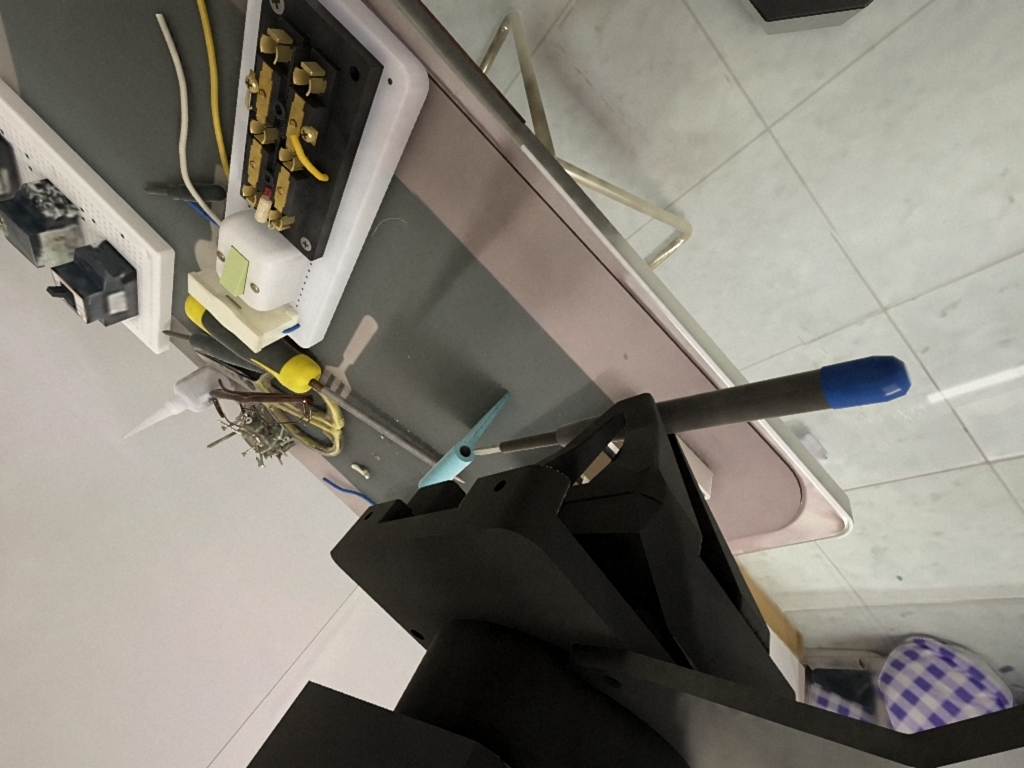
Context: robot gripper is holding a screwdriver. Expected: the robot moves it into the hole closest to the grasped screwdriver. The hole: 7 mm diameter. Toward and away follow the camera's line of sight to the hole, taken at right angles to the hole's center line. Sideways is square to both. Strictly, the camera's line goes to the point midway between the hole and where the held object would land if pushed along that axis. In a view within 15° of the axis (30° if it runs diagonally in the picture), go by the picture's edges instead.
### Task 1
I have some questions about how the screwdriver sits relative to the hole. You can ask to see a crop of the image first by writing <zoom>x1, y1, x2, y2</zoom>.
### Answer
<zoom>430, 390, 530, 490</zoom>
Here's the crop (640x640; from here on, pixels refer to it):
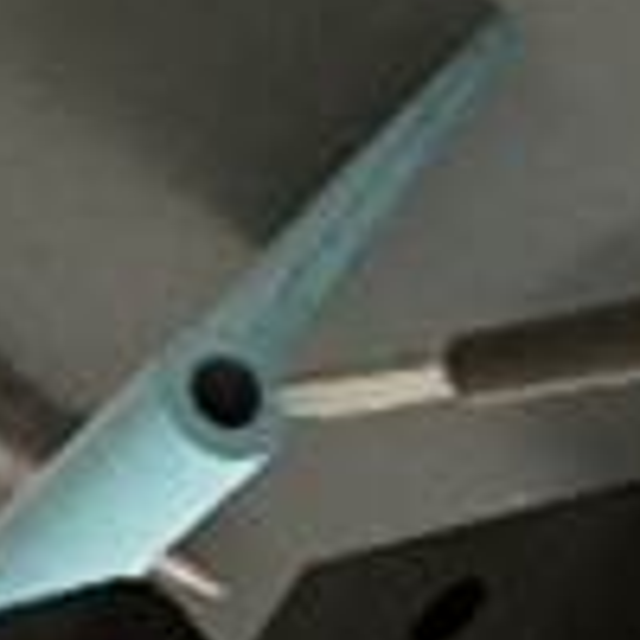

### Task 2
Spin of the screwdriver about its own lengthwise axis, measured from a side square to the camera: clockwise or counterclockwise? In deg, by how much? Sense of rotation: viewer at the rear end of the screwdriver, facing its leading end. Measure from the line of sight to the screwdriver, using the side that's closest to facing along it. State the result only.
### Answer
Counterclockwise, 36 degrees

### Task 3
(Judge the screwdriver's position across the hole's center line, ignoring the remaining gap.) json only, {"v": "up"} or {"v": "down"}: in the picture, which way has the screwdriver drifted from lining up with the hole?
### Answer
{"v": "down"}

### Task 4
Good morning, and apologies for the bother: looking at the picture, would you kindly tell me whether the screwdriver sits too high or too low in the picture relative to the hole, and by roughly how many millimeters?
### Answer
Too low, by 4 mm

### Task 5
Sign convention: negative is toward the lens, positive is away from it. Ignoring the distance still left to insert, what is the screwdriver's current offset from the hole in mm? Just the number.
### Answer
1

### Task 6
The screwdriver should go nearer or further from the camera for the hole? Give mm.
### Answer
Nearer, 1 mm.

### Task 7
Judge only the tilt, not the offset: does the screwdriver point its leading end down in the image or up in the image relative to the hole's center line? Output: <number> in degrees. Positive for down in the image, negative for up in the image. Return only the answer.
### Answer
-17

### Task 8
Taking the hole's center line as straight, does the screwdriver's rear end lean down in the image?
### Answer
Yes
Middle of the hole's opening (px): (226, 392)
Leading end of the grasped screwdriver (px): (278, 400)
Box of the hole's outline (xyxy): [191, 357, 260, 428]
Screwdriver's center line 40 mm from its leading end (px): (556, 350)
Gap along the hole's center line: 0.3 cm
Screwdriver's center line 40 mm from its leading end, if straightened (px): (500, 197)
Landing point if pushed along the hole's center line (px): (262, 415)
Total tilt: 19 degrees
